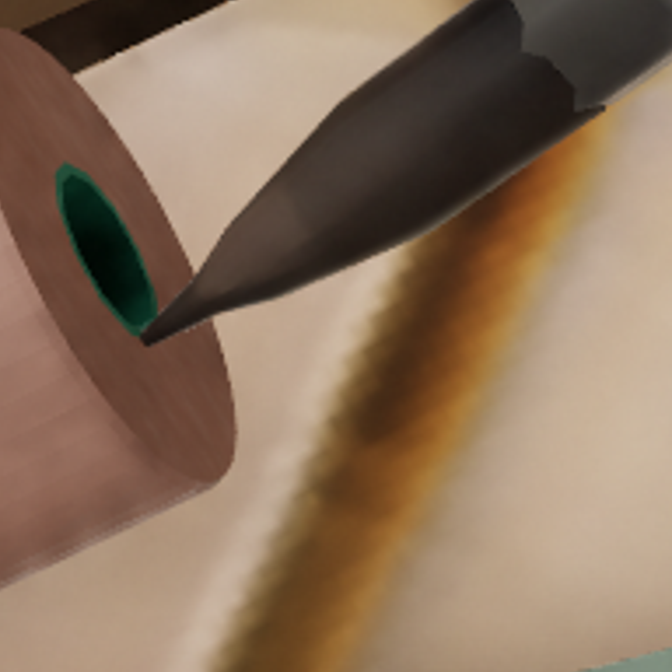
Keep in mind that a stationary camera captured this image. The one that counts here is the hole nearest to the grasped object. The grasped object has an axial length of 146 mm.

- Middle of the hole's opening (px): (107, 251)
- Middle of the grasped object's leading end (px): (144, 340)
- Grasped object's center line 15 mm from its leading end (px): (385, 165)
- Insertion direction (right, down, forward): [-0.84, 0.44, 0.32]
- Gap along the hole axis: 2.1 mm
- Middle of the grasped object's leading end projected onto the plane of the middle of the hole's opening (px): (108, 359)

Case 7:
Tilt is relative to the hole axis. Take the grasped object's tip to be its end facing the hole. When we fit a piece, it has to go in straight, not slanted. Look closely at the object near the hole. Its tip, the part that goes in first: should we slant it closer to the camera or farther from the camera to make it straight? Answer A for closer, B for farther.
A

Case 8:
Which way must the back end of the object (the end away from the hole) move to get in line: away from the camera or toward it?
Away from the camera

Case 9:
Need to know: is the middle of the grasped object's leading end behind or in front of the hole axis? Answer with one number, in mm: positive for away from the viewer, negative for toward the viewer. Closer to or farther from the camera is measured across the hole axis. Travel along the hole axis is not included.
-8.0

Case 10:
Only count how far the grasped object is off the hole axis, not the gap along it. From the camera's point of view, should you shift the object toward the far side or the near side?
The far side

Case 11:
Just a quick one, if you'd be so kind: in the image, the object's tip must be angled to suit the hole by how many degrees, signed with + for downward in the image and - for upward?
-9°

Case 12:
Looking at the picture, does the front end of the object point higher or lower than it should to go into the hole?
lower
